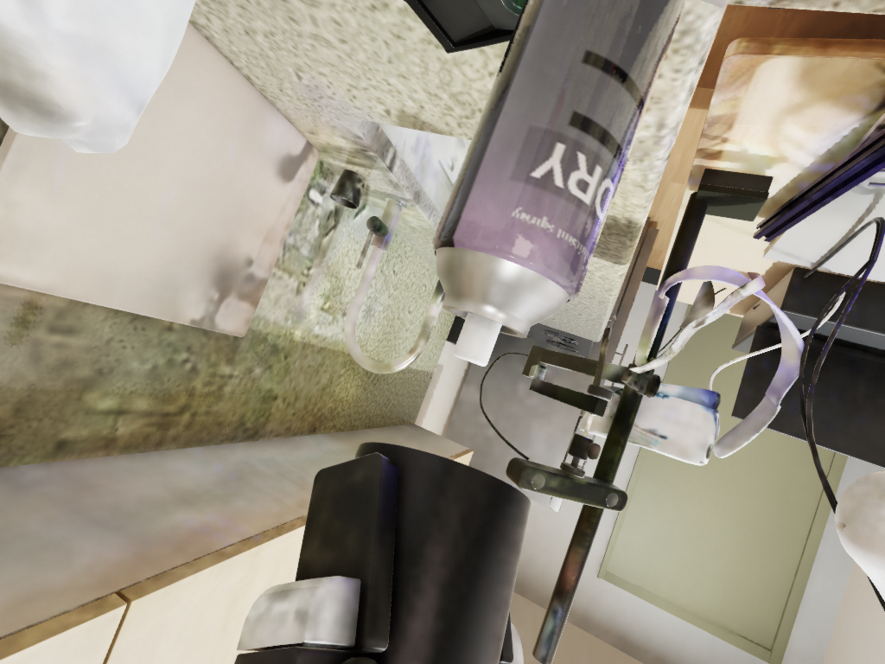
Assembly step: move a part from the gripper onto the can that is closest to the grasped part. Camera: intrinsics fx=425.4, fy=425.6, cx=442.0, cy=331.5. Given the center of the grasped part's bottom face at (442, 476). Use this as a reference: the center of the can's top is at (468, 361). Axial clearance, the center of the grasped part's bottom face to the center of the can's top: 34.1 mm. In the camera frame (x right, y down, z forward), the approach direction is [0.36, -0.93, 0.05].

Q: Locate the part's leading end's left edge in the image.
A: (359, 447)
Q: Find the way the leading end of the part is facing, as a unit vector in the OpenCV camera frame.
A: [0.30, -0.83, 0.46]
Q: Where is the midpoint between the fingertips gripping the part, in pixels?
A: (419, 489)
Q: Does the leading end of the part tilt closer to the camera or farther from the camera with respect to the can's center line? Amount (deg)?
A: Farther, 24.2°
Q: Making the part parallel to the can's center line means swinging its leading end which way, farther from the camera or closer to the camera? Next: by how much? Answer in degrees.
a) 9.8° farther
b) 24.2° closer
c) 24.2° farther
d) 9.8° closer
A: b
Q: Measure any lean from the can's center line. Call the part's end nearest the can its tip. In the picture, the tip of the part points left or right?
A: left
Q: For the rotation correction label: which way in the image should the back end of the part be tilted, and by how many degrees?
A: Left, 3.2°
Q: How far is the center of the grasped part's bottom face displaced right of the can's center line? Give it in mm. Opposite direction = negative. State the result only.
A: +5
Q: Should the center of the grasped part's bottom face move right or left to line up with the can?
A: Left
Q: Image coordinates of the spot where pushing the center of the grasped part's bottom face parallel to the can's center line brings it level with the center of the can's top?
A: (483, 366)
